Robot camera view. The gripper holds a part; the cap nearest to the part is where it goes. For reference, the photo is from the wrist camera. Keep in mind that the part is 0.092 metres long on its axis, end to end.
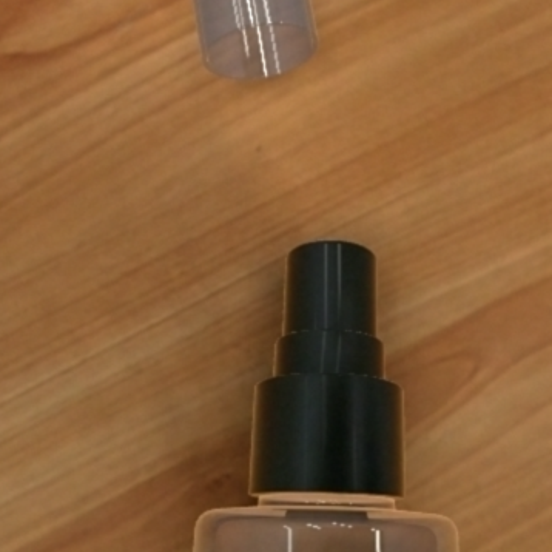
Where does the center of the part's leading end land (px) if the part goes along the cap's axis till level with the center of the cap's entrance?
(294, 53)

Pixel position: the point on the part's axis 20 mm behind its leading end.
(329, 377)

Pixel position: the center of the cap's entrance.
(260, 53)

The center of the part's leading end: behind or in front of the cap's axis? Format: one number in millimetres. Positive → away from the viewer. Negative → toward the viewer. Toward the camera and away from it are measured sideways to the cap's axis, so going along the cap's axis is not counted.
2

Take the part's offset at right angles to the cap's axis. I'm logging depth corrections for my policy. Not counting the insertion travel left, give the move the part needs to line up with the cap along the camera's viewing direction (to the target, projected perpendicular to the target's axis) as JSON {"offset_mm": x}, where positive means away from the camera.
{"offset_mm": -2}

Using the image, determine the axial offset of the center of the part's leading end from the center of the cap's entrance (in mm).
35

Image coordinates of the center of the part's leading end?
(331, 256)

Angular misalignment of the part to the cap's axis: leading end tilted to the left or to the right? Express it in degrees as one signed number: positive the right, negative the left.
11

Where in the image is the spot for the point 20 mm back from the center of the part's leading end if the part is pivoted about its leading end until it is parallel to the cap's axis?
(353, 378)

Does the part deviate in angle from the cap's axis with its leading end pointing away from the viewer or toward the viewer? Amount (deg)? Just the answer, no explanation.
13° away

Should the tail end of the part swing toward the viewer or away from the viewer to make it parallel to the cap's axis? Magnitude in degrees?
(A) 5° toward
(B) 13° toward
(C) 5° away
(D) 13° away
D

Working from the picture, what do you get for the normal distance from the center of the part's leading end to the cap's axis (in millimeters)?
6
